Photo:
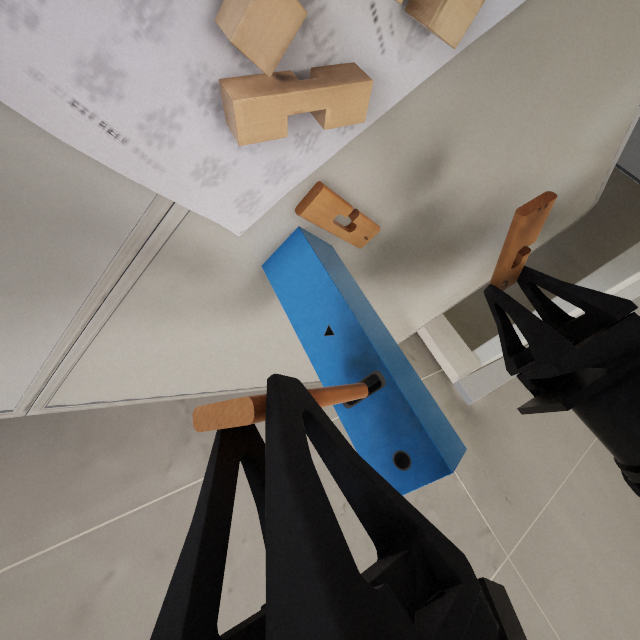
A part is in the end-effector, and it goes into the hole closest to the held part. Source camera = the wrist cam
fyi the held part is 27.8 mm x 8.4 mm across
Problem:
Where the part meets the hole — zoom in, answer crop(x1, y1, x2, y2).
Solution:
crop(190, 290, 410, 510)
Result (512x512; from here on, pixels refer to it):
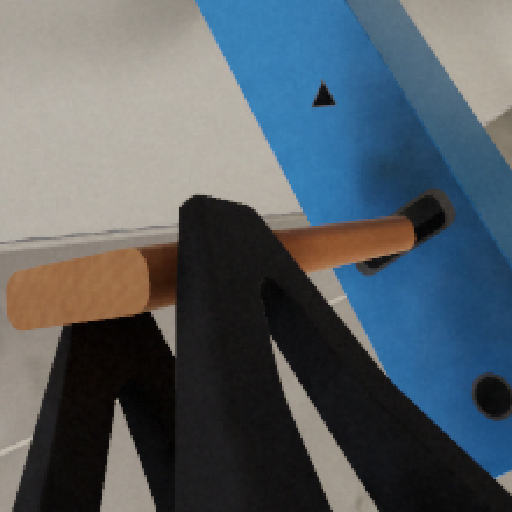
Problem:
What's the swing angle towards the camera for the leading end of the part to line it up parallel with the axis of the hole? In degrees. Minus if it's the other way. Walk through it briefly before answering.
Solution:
If it were straight, the part would be seen about 29° from end-on
It's seen about 26° from end-on
Its rear end leans 29 - 26 = 3° closer to the camera, so its leading end points farther from the camera
Final answer: 3
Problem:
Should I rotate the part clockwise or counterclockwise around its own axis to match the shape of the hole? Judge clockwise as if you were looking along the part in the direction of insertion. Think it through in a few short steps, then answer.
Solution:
Across its leading end, its midline runs from (359, 223) to (365, 257)
Matched to the hole, that would run from (354, 225) to (370, 255)
So it's rolled about 20° clockwise
Final answer: counterclockwise
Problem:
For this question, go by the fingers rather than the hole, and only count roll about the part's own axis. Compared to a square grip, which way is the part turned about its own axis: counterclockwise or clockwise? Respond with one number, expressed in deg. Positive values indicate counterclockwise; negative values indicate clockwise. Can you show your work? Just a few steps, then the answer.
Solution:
Across its leading end, its midline runs from (359, 223) to (365, 257)
Square in the fingers, that would run from (354, 224) to (370, 255)
So it's rolled about 19° clockwise
Final answer: -19
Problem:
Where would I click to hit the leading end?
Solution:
(362, 240)
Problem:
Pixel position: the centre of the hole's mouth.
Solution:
(400, 232)
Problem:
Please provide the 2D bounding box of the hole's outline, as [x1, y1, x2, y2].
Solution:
[359, 196, 444, 268]
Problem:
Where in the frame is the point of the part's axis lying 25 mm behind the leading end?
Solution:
(313, 248)
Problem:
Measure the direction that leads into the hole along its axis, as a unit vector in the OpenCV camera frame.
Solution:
[0.55, 0.10, 0.83]
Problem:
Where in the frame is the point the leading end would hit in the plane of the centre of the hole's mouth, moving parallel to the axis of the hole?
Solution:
(400, 232)
